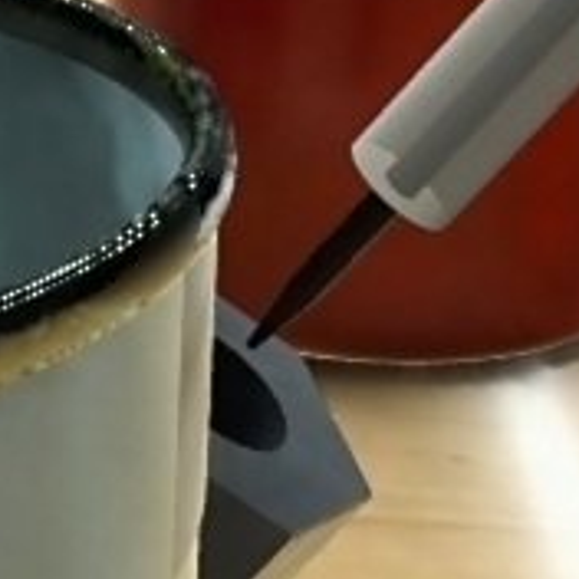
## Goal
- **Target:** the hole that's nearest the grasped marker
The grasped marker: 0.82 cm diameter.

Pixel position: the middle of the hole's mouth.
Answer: (218, 384)
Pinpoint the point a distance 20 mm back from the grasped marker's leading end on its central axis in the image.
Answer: (438, 143)
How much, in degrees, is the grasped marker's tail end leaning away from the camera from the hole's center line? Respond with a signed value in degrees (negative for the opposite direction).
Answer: 0
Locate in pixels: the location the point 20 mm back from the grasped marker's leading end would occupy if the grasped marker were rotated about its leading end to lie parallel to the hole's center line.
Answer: (438, 143)
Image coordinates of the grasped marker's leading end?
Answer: (249, 346)
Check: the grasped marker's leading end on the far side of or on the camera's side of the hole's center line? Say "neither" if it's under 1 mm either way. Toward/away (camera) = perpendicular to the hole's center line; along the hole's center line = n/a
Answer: Camera's side
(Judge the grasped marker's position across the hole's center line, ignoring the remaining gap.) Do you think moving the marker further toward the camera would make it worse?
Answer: Yes
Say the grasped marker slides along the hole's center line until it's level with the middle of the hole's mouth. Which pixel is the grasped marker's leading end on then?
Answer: (200, 399)
